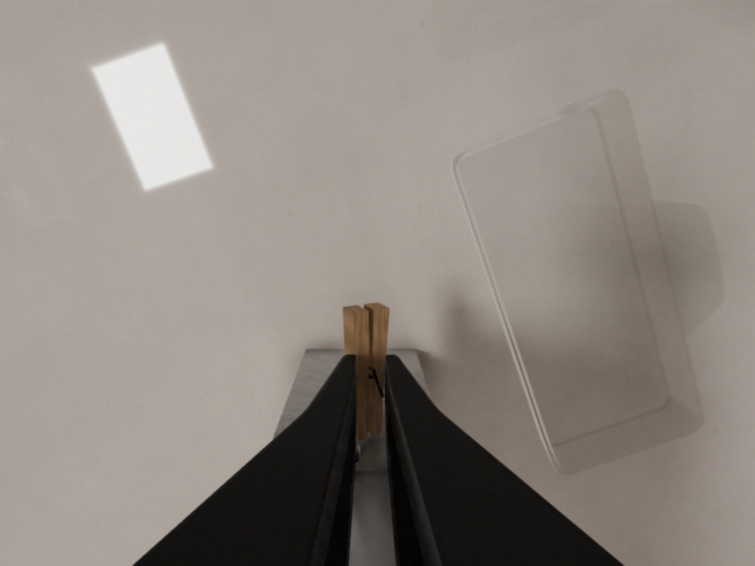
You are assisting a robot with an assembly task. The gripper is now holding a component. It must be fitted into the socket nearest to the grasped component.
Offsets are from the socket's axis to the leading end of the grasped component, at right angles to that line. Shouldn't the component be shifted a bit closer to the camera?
Yes
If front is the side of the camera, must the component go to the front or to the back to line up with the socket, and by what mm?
To the front, 5.9 mm.
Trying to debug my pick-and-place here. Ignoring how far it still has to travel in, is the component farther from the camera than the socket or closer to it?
Farther
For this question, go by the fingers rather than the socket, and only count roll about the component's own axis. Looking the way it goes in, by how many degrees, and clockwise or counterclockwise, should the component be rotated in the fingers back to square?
It should be rotated 28° clockwise back to square.
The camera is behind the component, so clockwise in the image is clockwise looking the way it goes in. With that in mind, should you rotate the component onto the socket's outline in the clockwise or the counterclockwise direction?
Rotate it in the clockwise direction.
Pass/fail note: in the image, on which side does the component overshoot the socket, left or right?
Right
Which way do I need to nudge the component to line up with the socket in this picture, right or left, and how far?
Left, 6.4 mm
